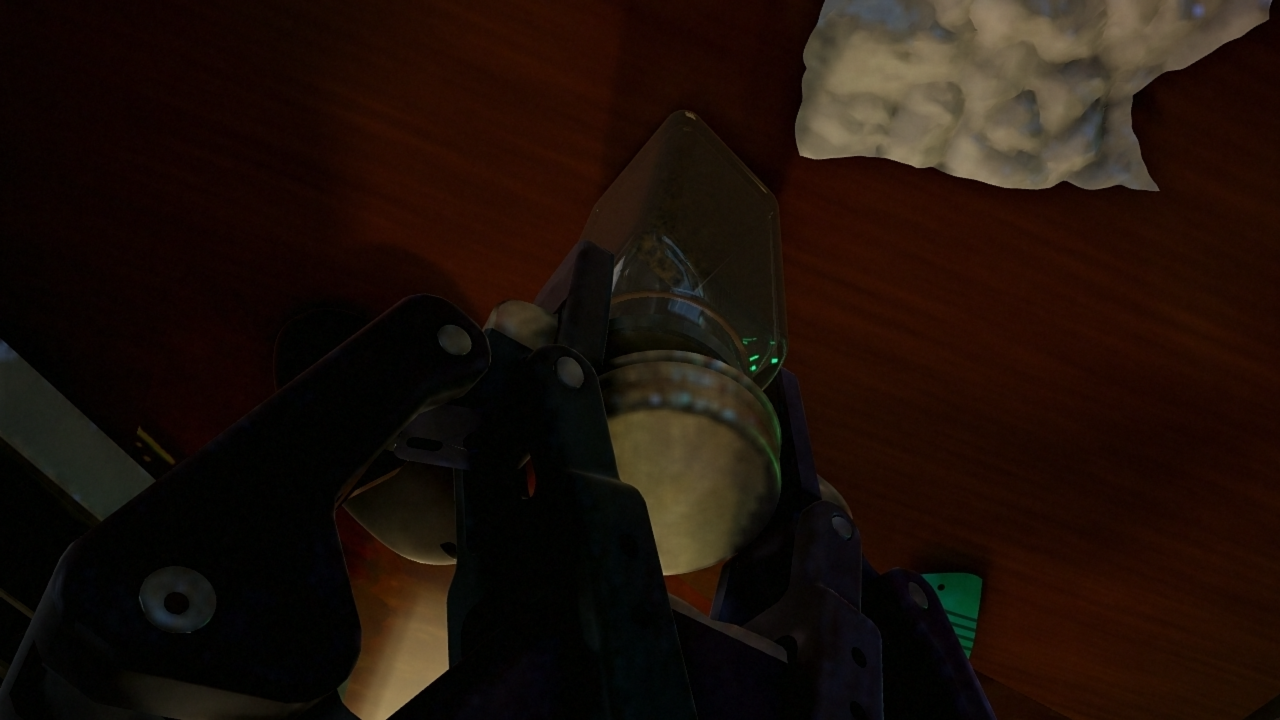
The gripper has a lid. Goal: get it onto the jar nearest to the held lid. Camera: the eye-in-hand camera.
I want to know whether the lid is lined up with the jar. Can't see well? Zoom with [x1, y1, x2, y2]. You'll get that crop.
[440, 200, 860, 620]
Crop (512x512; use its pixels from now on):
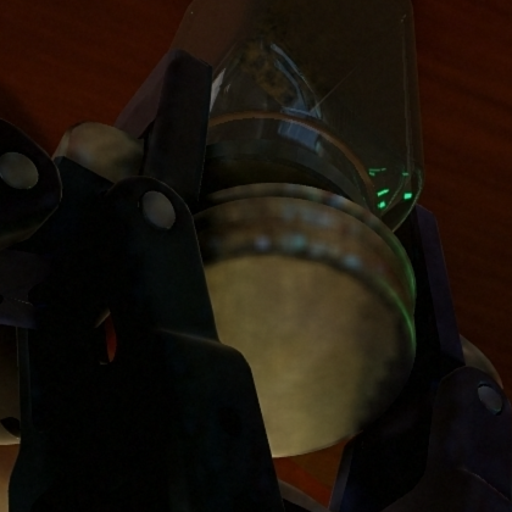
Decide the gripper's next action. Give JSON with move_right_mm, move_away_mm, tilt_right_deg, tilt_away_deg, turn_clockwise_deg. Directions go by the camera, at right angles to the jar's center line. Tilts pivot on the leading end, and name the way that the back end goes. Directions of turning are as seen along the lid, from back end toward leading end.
{"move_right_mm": -3.8, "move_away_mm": -1.3, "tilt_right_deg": -4, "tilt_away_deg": -5, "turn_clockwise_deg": 0}
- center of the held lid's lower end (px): (268, 304)
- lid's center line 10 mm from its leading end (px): (269, 354)
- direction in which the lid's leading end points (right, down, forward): [0.02, -0.63, 0.78]
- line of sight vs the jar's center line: 39°
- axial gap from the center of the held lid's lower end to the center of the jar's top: 0.005 m
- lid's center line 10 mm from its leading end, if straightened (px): (264, 349)
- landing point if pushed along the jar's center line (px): (270, 283)
